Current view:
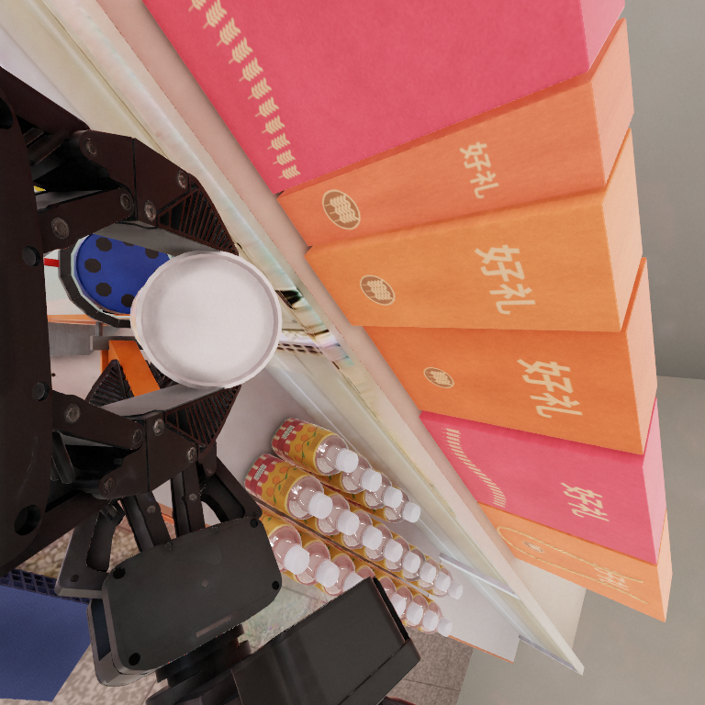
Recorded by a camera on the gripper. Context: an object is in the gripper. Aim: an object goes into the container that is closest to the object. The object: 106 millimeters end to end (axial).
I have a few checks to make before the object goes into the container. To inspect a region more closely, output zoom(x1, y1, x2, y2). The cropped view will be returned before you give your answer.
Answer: zoom(10, 110, 360, 460)
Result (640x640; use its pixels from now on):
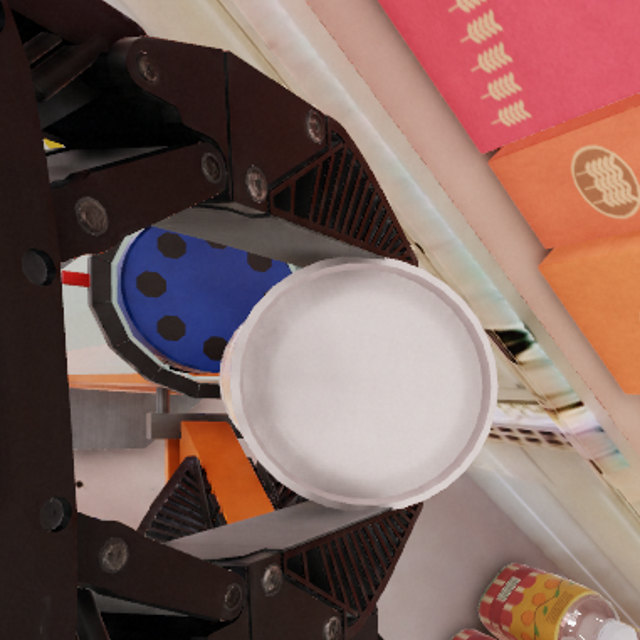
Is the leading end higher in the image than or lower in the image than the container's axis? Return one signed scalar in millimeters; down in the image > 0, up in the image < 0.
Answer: 35.3
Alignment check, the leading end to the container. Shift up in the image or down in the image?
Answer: Up
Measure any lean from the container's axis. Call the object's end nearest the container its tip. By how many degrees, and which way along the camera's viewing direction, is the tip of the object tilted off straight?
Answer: 14° away from the camera
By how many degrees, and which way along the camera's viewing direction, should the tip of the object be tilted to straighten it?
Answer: 14° toward the camera
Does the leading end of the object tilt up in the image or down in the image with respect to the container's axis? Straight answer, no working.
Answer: Down
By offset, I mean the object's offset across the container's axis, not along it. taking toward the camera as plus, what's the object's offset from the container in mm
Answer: -16.4 mm
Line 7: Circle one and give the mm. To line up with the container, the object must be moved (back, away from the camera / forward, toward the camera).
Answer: Forward, toward the camera, 16.4 mm
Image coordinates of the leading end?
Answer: (314, 382)
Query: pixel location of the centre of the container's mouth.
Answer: (219, 295)
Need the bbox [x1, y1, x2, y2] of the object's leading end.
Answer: [219, 298, 399, 464]
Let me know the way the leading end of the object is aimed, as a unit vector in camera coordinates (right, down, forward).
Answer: [-0.51, -0.08, 0.85]
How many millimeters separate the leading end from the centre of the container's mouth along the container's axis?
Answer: 31.0 mm
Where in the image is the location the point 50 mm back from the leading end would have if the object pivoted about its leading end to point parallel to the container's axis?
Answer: (377, 383)
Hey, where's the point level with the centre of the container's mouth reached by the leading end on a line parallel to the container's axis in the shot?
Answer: (283, 381)
